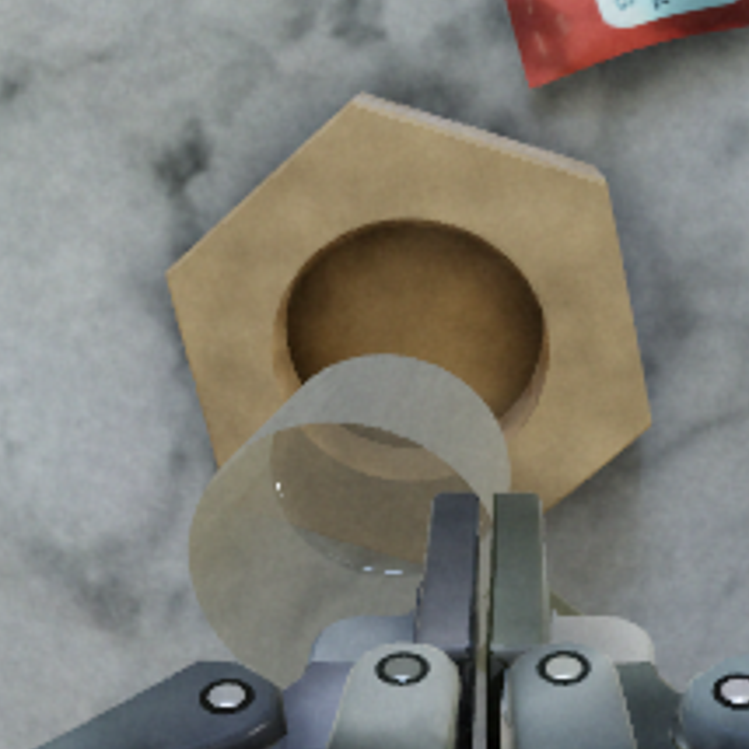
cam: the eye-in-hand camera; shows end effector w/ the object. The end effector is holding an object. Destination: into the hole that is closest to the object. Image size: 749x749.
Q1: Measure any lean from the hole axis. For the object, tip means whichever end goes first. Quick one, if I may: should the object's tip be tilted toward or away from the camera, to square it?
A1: Toward
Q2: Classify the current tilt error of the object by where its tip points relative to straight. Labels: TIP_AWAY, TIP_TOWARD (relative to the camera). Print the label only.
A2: TIP_AWAY
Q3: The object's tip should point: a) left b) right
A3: a
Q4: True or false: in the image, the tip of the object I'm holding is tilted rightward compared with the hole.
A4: True
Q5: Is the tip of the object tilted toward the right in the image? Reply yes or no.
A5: yes
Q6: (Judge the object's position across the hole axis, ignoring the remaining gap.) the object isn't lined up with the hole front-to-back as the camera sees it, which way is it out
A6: back, away from the camera
